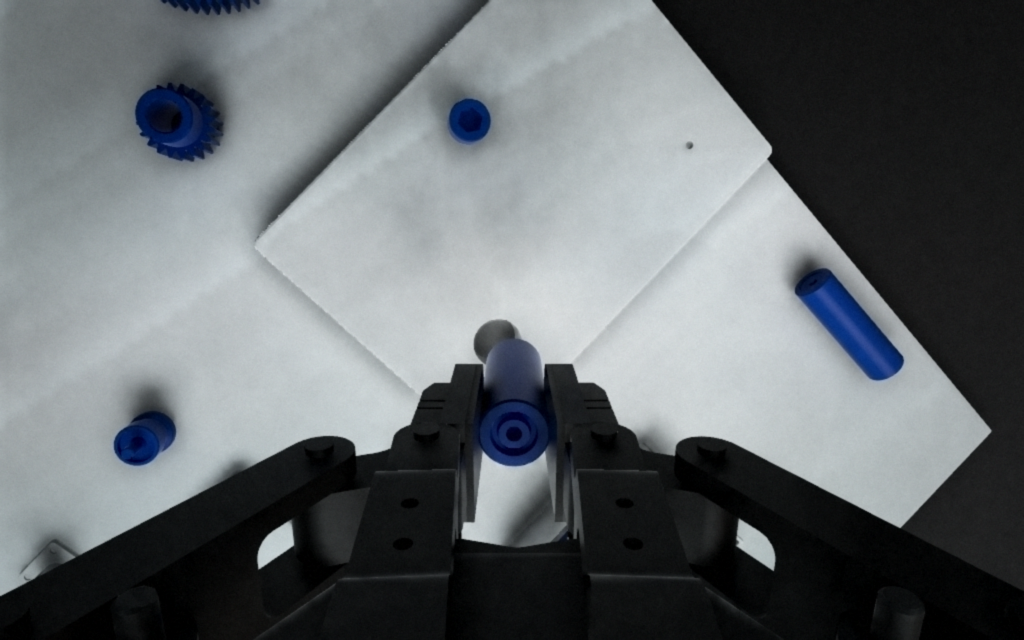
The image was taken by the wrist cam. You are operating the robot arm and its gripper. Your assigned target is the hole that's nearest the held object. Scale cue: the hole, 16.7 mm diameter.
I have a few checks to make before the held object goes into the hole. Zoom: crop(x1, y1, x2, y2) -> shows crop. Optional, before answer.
crop(380, 280, 580, 480)
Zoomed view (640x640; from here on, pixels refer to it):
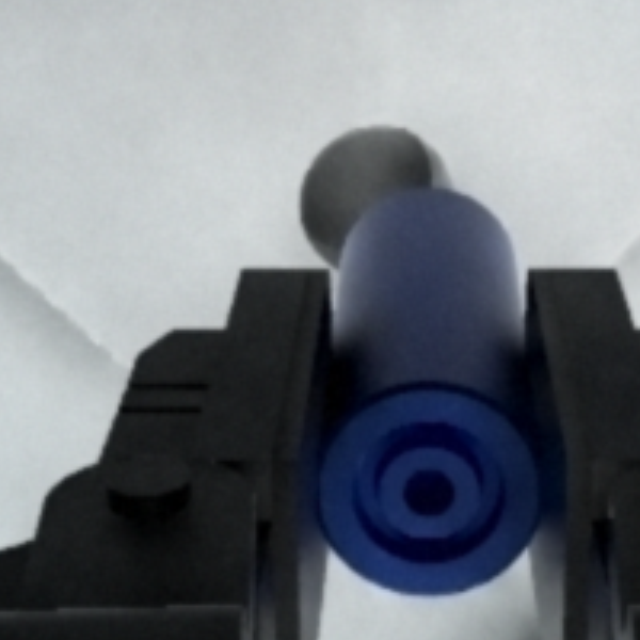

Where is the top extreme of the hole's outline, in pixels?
[377, 125]

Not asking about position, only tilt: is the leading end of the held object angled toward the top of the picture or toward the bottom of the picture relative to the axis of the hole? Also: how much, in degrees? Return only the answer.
6° up

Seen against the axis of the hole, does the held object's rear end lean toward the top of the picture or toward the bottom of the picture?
down

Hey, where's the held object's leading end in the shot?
[428, 270]

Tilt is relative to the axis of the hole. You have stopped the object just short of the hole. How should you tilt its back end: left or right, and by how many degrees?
Right, 10°

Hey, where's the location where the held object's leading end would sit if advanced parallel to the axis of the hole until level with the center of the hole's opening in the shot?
[373, 203]

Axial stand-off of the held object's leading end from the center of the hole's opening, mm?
Hard to tell from nearly end-on: probably 17 to 41 mm. A side view would settle it.

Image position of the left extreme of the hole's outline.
[300, 205]

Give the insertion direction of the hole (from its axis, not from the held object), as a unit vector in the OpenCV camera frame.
[-0.17, -0.15, 0.97]

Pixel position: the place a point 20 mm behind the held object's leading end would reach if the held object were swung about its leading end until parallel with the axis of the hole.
[470, 321]
